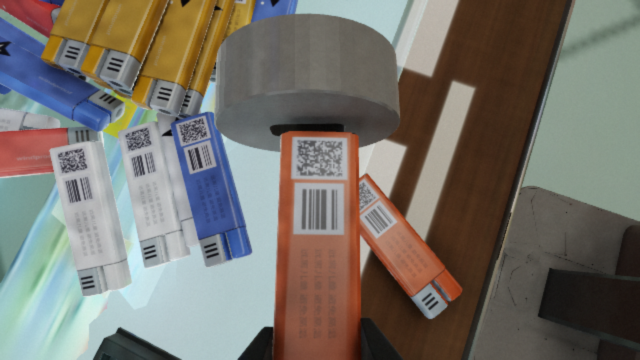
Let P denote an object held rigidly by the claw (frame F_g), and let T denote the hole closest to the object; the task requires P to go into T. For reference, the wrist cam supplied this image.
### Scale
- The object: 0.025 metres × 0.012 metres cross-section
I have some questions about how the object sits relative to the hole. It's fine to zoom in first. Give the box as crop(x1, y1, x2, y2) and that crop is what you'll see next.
crop(180, 20, 520, 360)
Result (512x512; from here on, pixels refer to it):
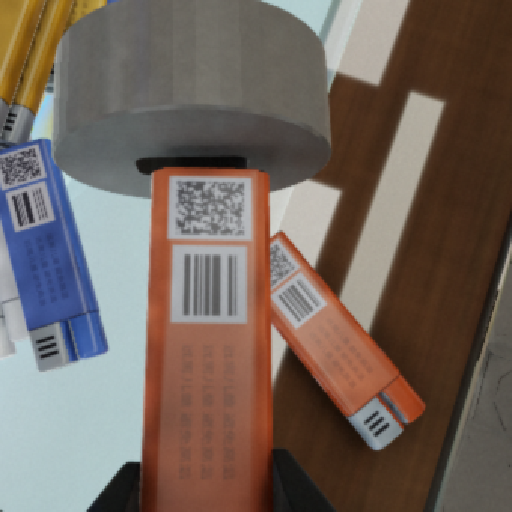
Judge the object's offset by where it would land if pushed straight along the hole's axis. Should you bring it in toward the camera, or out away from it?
Out away from it
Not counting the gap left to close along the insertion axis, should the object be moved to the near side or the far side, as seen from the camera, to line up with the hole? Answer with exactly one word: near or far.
far
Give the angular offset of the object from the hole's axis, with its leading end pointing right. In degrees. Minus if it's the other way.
+1.5
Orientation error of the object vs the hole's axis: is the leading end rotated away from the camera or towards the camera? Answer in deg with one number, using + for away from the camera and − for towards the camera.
+2.4
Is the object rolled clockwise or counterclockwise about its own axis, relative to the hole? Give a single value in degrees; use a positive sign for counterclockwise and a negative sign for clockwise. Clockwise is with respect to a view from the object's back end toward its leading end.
-2.5
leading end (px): (210, 177)
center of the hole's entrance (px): (192, 166)
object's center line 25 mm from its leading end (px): (208, 291)
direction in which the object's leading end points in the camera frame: [0.01, -0.97, 0.23]
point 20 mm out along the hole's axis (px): (193, 250)
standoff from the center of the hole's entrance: 5.4 mm
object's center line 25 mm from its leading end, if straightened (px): (211, 291)
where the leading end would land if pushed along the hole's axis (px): (209, 153)
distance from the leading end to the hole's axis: 9.4 mm
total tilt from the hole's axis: 2.8°
